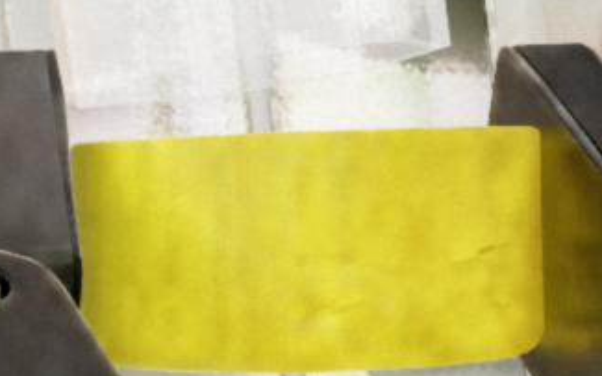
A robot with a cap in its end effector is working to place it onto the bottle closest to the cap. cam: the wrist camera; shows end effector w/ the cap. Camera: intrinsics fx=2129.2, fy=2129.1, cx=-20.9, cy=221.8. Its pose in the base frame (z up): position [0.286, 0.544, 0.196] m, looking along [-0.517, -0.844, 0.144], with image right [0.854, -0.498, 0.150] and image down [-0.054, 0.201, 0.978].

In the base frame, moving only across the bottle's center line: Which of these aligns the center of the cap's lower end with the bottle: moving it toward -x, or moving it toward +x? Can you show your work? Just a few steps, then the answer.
Move to the right ≈ -3.0 mm, along [0.92, -0.39, 0.00]
Move further from the camera ≈ -0.1 mm, along [-0.39, -0.92, 0.00]
x: -3.0 × 0.92 + -0.1 × -0.39 = -2.7 mm
=> -x

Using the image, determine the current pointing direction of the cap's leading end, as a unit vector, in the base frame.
[0.03, -0.17, -0.98]

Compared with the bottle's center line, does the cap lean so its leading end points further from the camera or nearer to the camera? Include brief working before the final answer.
Leading end at (301, 136)
10 mm back along its center line: (305, 270)
If it were straight, that would be at (318, 267)
The difference has a component of 3.6 px nearer to the camera
At about 2.51 px/mm, that's 3.6 / 2.51 = 1.4 mm
Its tail end leans asin(1.4 / 10) = 8° that way, so its leading end points further from the camera
=> Further

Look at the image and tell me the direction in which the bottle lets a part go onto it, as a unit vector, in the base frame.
[0.00, 0.00, -1.00]

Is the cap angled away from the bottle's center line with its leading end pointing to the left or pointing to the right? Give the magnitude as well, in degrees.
Right, 6 deg

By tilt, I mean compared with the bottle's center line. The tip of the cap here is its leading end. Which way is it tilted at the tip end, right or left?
right

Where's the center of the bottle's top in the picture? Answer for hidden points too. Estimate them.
(251, 73)

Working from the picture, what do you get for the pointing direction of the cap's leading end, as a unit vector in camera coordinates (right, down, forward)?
[-0.03, -1.00, -0.02]

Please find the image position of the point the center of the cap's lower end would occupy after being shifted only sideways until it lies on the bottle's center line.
(260, 141)

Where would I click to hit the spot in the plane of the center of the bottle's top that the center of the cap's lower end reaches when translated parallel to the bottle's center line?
(292, 68)
